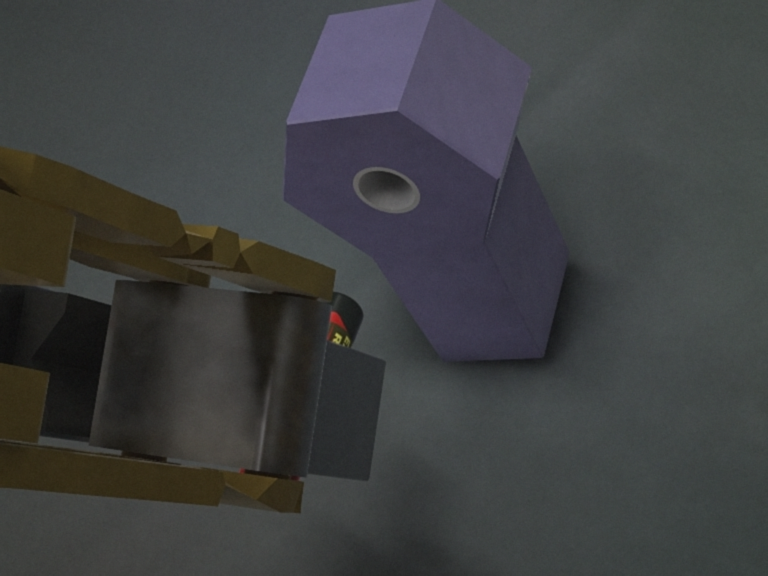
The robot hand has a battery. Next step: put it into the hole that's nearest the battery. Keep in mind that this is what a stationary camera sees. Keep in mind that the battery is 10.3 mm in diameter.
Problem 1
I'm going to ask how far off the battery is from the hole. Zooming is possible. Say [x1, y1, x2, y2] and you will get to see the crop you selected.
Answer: [220, 80, 510, 370]
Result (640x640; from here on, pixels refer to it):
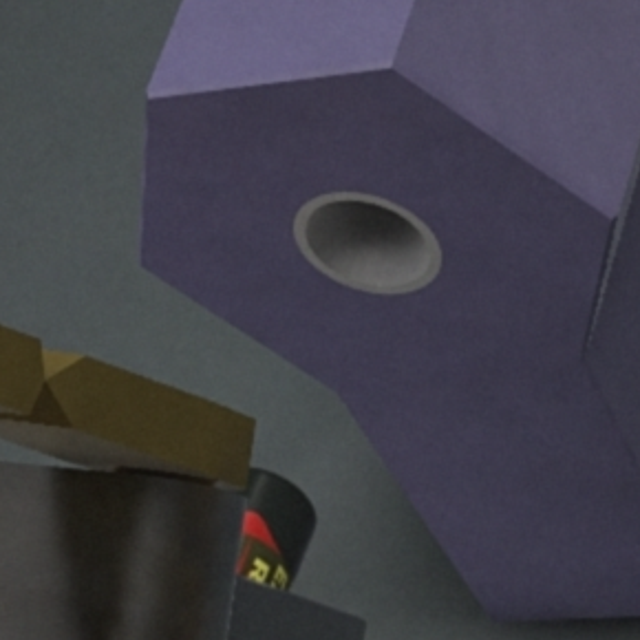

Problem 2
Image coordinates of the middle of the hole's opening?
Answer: (367, 243)

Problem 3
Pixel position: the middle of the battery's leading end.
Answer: (265, 495)

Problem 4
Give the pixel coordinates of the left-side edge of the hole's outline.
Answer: (305, 222)

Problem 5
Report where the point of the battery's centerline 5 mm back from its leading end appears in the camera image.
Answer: (248, 537)

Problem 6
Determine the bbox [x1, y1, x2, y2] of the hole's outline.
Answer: [304, 200, 429, 286]

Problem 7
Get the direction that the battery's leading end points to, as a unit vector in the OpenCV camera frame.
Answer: [0.29, -0.73, 0.63]

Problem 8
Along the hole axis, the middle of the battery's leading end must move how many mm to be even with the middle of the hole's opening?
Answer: 23.7 mm

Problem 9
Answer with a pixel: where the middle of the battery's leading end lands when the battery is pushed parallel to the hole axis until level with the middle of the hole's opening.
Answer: (336, 289)

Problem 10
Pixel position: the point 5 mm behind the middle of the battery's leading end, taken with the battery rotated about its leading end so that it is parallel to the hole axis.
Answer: (249, 541)

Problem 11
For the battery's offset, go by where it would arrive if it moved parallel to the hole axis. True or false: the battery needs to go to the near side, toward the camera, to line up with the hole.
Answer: True

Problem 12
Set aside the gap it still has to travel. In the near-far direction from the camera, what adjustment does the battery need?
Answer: Move it nearer the camera.

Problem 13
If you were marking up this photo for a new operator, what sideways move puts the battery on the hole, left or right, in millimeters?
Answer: Right, 1.3 mm
